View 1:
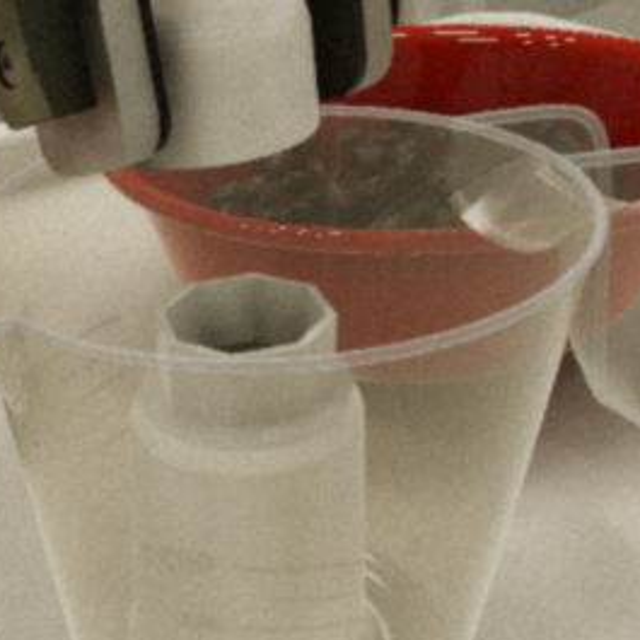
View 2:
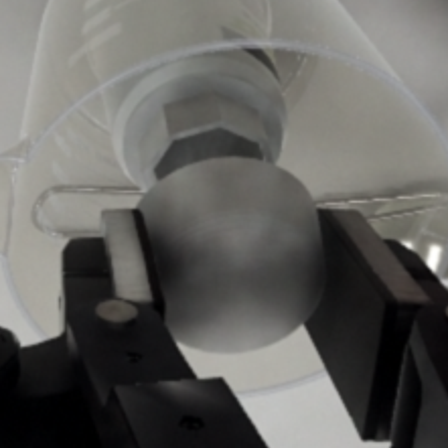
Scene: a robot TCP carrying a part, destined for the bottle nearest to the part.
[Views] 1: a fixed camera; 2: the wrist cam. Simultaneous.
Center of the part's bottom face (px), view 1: x=195, y=126
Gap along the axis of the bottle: 26.3 mm
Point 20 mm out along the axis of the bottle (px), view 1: x=241, y=179
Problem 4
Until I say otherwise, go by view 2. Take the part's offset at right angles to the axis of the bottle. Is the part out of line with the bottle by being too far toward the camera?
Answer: Yes
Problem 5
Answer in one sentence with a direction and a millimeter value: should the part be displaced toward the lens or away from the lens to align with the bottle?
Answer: It should be displaced 6.8 mm away from the lens.
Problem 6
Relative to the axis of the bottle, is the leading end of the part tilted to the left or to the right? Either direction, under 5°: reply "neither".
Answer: neither
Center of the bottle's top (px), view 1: x=243, y=313
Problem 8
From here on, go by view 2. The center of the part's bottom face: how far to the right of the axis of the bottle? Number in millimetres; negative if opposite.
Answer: -0.3
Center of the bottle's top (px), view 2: x=209, y=178
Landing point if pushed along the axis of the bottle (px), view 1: x=203, y=303
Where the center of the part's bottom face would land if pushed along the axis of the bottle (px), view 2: x=201, y=150
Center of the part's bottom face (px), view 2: x=221, y=236
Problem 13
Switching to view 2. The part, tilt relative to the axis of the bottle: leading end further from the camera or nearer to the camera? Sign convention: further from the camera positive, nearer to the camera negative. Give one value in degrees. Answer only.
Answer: 0
